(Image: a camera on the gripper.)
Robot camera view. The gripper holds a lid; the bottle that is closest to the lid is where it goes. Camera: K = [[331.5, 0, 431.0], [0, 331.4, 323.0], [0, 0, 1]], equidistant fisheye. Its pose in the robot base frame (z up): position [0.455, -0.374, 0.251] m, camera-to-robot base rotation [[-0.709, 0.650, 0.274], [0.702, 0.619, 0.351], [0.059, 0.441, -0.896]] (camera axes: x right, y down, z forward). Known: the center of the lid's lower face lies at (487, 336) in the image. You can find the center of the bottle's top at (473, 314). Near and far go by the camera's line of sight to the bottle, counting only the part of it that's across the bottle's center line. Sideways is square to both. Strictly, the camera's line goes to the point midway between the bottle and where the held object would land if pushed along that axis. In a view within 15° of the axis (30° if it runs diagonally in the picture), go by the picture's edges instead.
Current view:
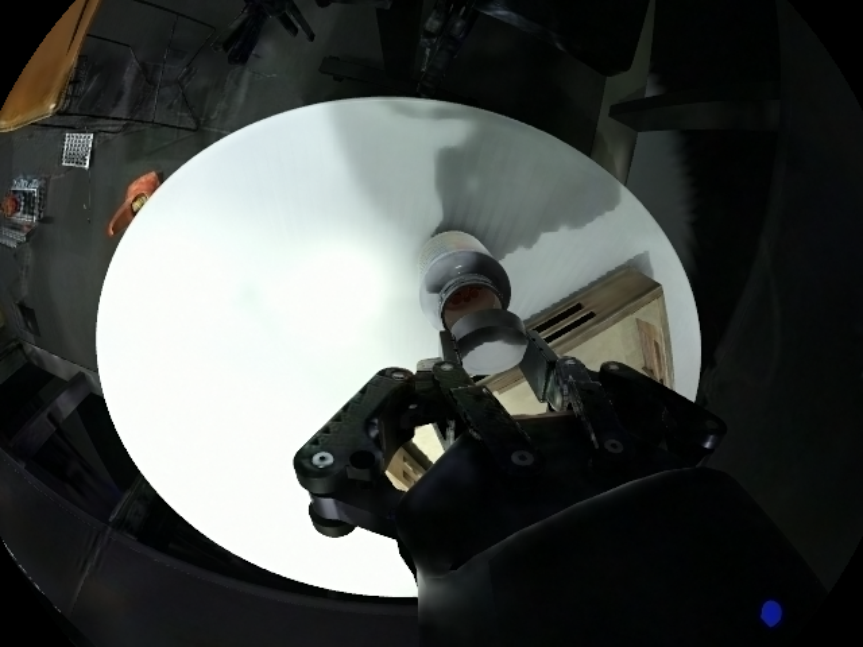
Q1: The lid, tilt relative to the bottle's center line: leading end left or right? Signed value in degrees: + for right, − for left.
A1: 9

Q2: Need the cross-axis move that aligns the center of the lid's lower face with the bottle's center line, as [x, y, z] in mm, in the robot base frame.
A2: [-1.5, -9.8, 0.0]

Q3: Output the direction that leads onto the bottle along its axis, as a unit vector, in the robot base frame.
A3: [0.00, 0.00, -1.00]

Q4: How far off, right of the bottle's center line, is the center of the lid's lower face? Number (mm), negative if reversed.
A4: 2.0

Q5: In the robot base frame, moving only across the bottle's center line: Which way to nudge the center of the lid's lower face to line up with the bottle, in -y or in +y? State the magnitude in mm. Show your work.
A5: Move right ≈ -2.0 mm, along [-0.94, 0.35, 0.00]
Move away from the camera ≈ -9.7 mm, along [0.35, 0.94, 0.00]
y: -2.0 × 0.35 + -9.7 × 0.94 = -9.8 mm
=> -y, 9.8 mm

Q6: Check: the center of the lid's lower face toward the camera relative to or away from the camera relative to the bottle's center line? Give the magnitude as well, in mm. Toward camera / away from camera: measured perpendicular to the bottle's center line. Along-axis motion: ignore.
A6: away, 9.7 mm

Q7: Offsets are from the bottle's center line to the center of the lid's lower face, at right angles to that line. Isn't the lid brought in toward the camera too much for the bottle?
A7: No

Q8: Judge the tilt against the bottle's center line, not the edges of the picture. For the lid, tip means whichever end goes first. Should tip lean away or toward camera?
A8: away

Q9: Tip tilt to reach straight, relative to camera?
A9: 18° away from the camera.

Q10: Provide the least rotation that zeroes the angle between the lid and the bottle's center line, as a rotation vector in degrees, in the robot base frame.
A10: [14, -15, 0]
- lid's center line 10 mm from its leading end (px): (490, 351)
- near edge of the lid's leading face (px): (474, 311)
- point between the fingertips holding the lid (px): (486, 348)
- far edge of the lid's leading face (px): (497, 356)
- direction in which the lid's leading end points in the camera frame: [-0.04, -0.72, 0.69]
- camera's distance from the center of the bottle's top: 17.6 cm
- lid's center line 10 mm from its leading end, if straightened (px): (491, 345)
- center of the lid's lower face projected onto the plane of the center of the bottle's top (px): (483, 327)
